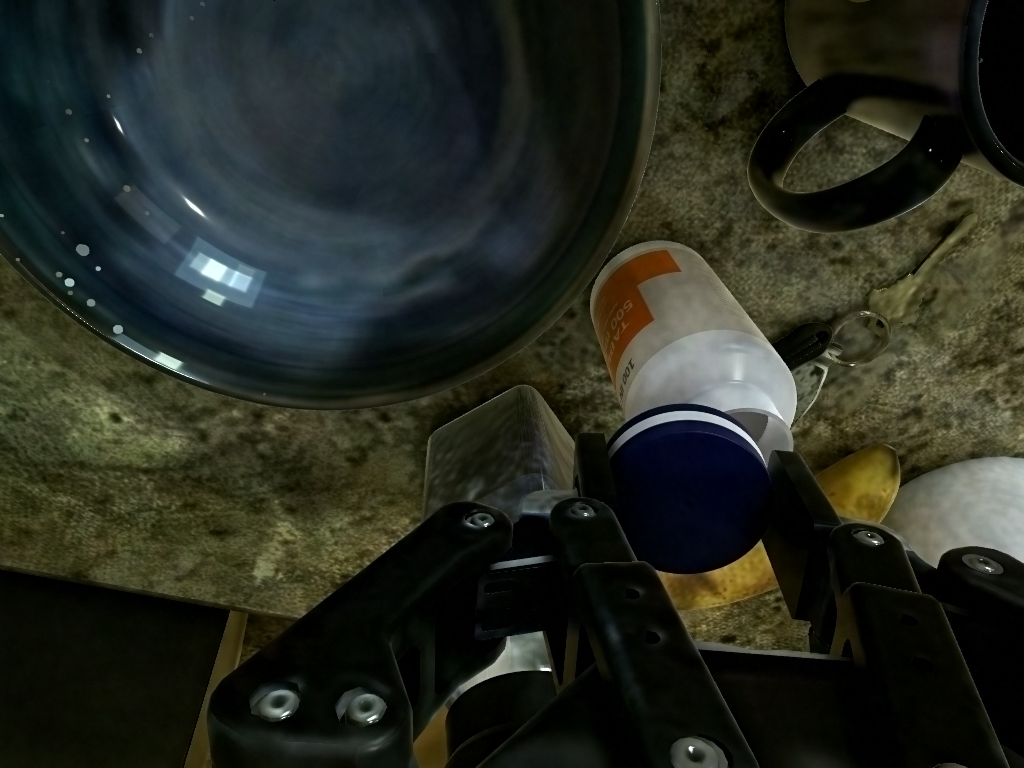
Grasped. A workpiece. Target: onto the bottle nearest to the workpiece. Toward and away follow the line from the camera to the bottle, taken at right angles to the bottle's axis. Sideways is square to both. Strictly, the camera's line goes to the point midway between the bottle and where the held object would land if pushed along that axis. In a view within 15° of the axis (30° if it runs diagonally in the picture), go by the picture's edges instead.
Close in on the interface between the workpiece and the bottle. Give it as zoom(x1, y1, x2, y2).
zoom(430, 260, 860, 690)
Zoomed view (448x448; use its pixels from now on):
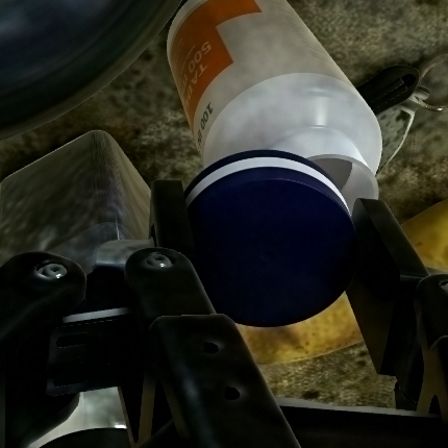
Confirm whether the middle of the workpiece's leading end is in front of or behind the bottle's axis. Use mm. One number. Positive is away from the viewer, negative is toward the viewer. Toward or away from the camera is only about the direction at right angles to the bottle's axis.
-15
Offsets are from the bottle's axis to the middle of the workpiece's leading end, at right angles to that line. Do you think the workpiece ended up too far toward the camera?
Yes
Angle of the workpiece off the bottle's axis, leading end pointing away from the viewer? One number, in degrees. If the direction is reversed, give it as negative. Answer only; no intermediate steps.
11
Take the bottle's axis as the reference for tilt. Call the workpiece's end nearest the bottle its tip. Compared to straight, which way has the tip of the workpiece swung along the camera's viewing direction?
Away from the camera
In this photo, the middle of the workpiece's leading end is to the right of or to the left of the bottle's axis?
Left
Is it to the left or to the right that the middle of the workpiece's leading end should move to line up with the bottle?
Right
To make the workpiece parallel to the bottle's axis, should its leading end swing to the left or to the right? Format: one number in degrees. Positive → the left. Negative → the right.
4
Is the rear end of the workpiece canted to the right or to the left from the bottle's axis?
Left
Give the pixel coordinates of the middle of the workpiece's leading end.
(260, 225)
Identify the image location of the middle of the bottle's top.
(318, 204)
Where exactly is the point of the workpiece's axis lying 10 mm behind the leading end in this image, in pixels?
(265, 248)
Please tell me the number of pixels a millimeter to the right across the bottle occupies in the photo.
3.9
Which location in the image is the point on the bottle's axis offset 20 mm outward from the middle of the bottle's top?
(345, 255)
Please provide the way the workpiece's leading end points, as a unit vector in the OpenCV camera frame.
[0.10, -0.40, 0.91]
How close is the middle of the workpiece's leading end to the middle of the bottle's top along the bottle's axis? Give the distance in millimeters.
16 mm
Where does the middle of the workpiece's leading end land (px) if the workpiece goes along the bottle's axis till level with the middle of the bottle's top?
(244, 186)
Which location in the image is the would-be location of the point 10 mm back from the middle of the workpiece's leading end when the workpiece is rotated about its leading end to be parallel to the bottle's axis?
(271, 253)
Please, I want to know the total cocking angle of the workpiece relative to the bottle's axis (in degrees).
12 degrees
